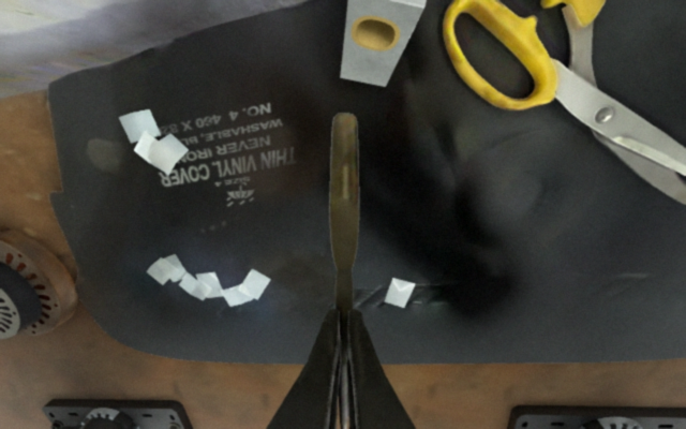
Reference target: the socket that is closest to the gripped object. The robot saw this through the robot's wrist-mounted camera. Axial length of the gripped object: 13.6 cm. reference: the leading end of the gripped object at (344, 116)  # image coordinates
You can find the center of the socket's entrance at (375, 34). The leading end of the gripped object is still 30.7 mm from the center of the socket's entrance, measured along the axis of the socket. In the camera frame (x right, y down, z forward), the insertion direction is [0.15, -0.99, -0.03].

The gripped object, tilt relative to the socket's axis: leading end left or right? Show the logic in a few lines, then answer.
Leading end at (344, 116)
50 mm back along its center line: (344, 218)
If it were straight, that would be at (329, 218)
The difference has a component of 14.9 px right
At about 2.11 px/mm, that's 14.9 / 2.11 = 7.1 mm
Its back end leans asin(7.1 / 50) = 8° that way, so its leading end points left
Answer: Left

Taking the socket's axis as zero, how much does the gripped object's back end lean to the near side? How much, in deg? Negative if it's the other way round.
+11

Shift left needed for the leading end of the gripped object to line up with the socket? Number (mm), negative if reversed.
-7.9

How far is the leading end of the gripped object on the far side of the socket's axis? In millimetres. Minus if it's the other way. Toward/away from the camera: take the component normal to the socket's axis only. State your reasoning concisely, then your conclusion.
Leading end at (344, 116), socket at (375, 34)
Gap along the axis ≈ 30.7 mm
Pushed straight in, it lands at (354, 53)
Its miss has a component of 21.8 px to the far side
Scale that way ≈ 1.61 px/mm
Offset = 21.8 / 1.61 = 13.5 mm
Answer: +13.5

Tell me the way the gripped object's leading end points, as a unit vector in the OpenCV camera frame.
[0.01, -0.99, 0.15]
